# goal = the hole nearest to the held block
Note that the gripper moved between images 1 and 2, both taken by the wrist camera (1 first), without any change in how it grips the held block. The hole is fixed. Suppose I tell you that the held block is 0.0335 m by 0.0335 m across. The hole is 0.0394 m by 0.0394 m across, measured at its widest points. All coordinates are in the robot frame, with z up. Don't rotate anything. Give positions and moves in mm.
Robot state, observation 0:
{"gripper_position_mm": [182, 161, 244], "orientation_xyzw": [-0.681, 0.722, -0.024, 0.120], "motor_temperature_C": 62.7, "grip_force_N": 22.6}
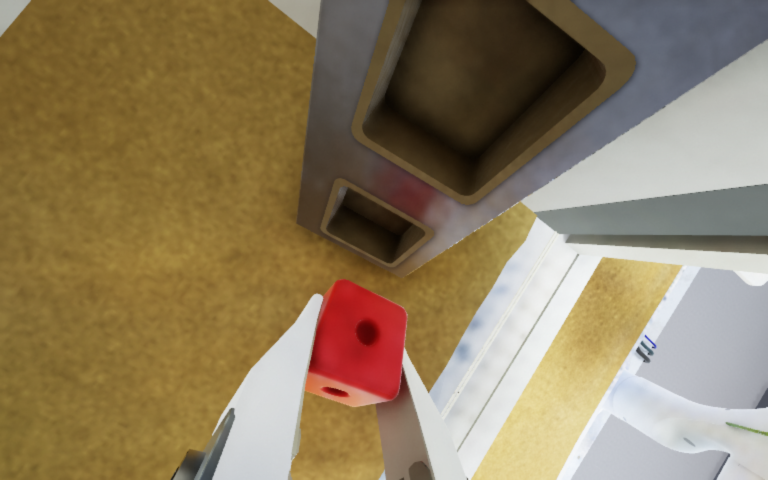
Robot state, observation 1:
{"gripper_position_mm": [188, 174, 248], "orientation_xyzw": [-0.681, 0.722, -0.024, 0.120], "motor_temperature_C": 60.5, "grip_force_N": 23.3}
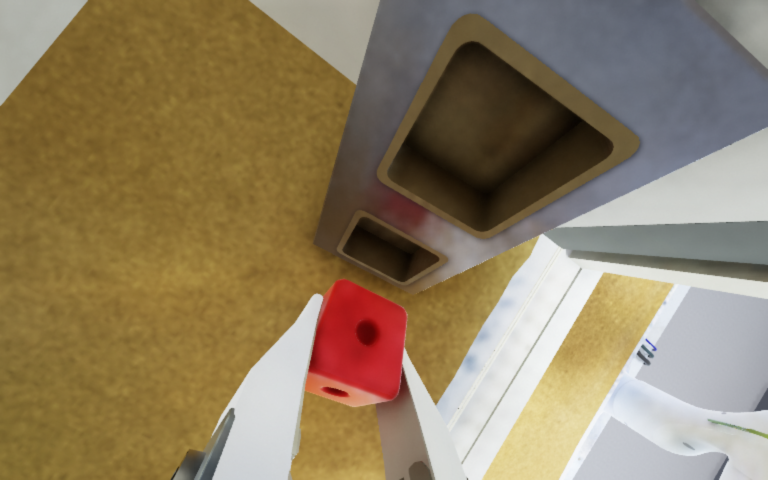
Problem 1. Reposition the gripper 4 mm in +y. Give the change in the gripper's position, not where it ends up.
[0, 4, 0]

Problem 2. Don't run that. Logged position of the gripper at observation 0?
[182, 161, 244]

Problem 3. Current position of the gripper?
[188, 174, 248]
